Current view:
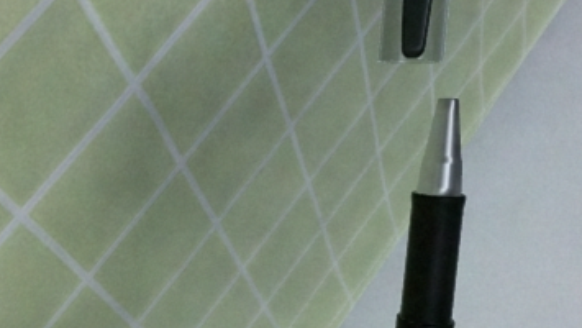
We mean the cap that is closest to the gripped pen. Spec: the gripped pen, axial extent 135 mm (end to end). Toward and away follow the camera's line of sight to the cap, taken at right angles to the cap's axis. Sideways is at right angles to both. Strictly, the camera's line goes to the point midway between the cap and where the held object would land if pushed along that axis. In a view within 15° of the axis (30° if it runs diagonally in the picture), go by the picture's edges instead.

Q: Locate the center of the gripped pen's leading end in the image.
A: (448, 98)
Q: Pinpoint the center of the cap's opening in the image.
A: (410, 61)
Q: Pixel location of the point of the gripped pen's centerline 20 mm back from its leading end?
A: (435, 221)
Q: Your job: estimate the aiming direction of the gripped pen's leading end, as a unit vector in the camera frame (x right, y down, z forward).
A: [0.03, -0.98, -0.18]
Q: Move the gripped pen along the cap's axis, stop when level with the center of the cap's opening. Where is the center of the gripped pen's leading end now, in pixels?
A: (451, 64)
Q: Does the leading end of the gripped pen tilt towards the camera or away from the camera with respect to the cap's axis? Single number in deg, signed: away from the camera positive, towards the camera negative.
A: 1
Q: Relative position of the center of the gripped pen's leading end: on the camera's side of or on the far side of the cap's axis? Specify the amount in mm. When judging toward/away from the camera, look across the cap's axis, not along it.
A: Hard to tell from this view: somewhere between 6 mm to the camera's side and 11 mm to the far side. A closer look or another angle would help.
